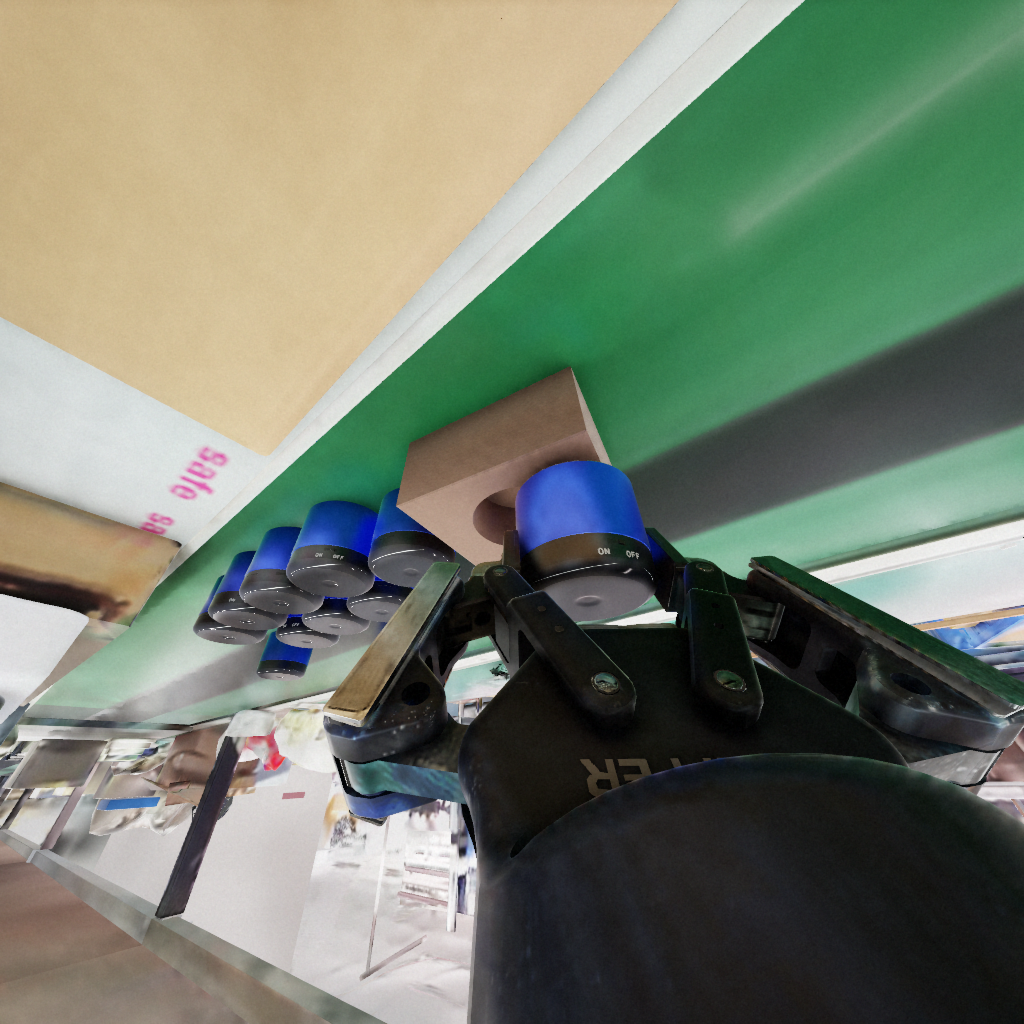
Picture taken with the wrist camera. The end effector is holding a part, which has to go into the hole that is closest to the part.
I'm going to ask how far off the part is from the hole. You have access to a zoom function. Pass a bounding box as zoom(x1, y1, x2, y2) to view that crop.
zoom(420, 210, 830, 620)
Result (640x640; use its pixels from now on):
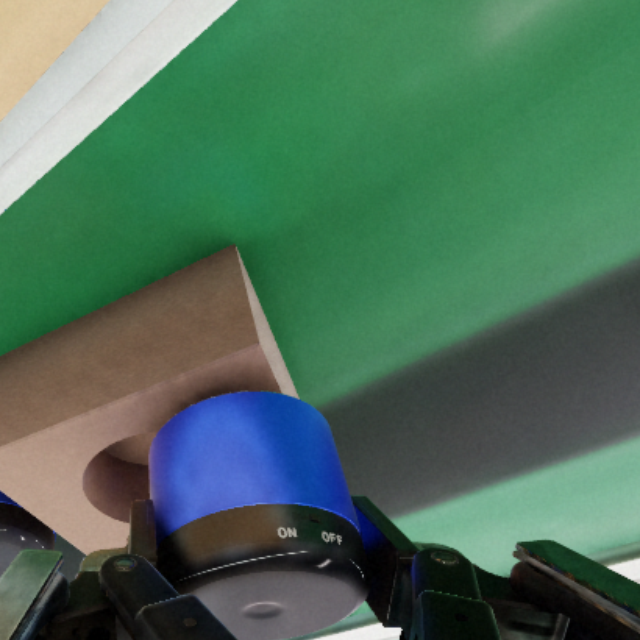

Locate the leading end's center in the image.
(238, 454)

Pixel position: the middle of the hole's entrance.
(163, 484)

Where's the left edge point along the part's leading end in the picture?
(149, 463)

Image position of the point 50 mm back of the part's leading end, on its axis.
(260, 597)

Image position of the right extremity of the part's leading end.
(331, 444)

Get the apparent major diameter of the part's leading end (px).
184 px

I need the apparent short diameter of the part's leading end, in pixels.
112 px

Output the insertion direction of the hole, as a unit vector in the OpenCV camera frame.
[-0.03, -0.80, 0.60]

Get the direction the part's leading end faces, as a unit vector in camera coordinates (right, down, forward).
[-0.01, -0.80, 0.60]

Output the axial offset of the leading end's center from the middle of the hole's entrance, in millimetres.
5.6 mm

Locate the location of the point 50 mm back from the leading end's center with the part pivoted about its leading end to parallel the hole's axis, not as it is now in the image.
(264, 597)

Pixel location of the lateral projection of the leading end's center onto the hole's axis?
(164, 497)

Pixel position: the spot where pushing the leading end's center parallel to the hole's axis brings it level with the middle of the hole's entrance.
(236, 441)

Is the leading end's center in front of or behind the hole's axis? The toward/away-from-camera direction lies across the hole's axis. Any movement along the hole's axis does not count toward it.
In front

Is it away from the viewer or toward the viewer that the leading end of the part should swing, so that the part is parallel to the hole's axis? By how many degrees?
0°
